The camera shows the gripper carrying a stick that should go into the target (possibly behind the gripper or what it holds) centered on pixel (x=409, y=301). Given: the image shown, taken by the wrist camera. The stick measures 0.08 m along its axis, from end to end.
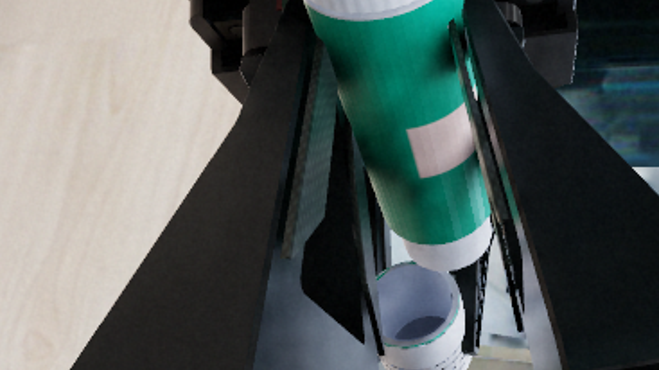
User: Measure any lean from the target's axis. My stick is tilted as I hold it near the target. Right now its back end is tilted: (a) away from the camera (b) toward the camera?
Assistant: a

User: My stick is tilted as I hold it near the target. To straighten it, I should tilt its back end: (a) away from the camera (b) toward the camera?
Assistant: b

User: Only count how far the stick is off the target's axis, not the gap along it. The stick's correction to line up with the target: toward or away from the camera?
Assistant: Toward

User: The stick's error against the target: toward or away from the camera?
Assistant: Away

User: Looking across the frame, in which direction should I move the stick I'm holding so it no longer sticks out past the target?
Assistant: To the left.

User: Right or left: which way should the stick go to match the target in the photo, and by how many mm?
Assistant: Left, 13.0 mm
